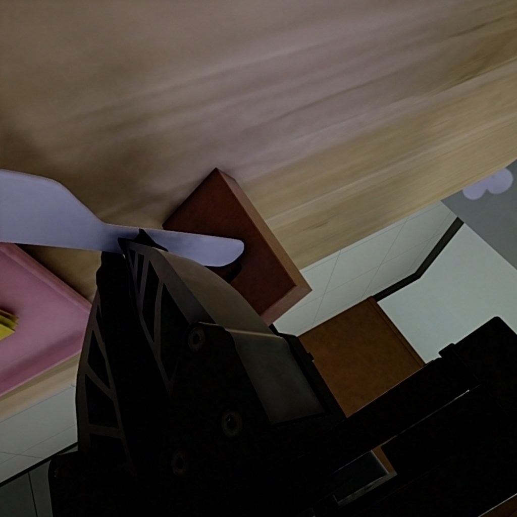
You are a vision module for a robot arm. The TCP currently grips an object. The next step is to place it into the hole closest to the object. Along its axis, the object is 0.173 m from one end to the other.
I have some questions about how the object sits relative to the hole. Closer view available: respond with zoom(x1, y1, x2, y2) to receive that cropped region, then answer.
zoom(140, 170, 310, 340)
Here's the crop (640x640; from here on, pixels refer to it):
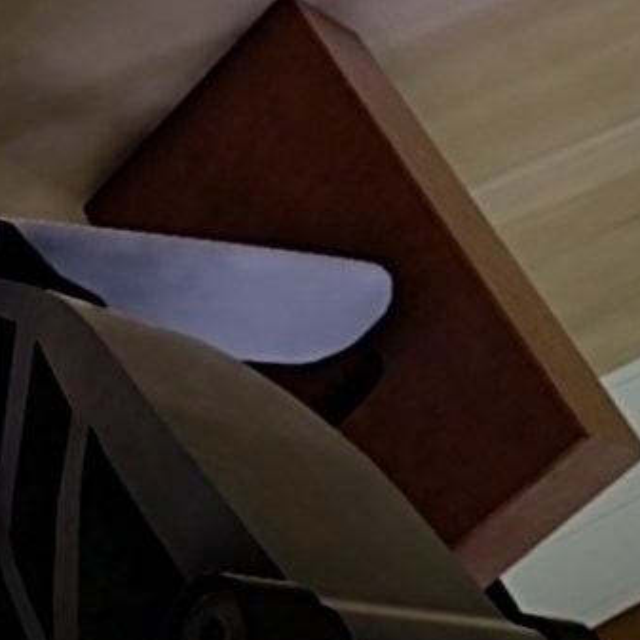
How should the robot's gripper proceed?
Swing the object's rear end 5° toward the top of the picture and 4° further from the camera, pivoting on its leading end. Shift the object 13.5 mm toward the bottom of the picture and 4.9 mm further from the camera. Then slide it straight in.
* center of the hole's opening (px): [325, 409]
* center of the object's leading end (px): [366, 323]
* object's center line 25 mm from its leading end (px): [263, 306]
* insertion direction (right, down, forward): [0.52, 0.18, 0.84]
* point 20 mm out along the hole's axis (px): [237, 390]
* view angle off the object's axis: 32°
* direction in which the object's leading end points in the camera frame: [0.48, 0.08, 0.87]
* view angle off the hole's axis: 37°
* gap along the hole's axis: 2.3 mm
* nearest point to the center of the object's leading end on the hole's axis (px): [316, 407]
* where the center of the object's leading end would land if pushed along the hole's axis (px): [375, 326]
